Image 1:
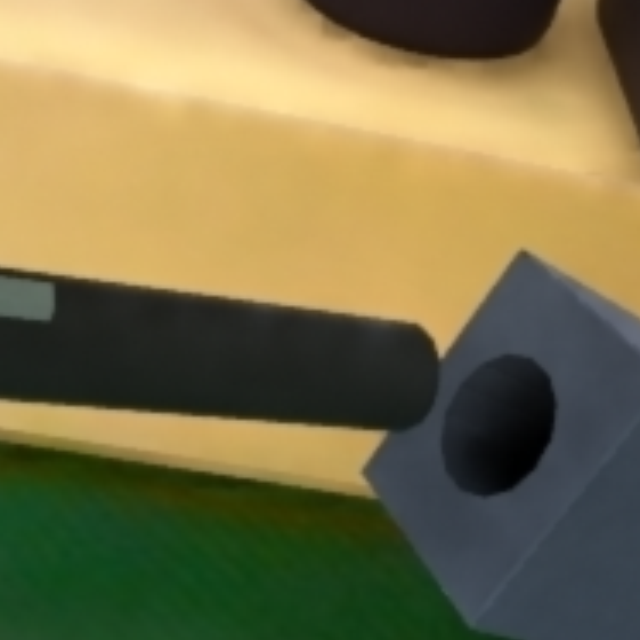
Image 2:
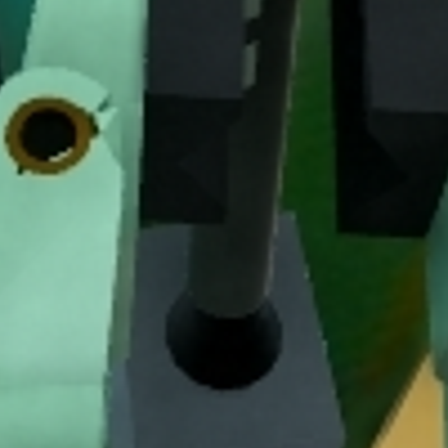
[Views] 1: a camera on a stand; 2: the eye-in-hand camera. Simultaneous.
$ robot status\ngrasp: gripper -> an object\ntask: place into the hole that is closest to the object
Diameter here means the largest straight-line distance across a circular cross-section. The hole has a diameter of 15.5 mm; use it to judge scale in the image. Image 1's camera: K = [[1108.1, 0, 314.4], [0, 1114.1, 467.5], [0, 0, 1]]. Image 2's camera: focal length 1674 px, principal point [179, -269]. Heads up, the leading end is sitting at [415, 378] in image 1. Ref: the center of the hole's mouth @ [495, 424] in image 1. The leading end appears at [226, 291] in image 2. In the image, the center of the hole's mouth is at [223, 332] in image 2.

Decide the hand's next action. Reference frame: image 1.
Swing the object's back end 14 deg toward the top of the picture and 8 deg nearer to the camera, pivoting on its leading end. Then guide it straight in.
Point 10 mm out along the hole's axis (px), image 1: [430, 397]
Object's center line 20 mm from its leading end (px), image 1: [222, 357]
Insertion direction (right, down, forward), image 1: [0.75, 0.25, 0.62]
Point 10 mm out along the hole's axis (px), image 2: [229, 294]
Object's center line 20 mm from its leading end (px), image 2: [238, 166]
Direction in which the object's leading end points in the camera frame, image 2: [-0.05, 0.89, 0.45]
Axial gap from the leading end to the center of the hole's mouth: 13.9 mm
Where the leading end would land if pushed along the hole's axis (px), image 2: [219, 344]
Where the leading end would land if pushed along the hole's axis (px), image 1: [508, 418]
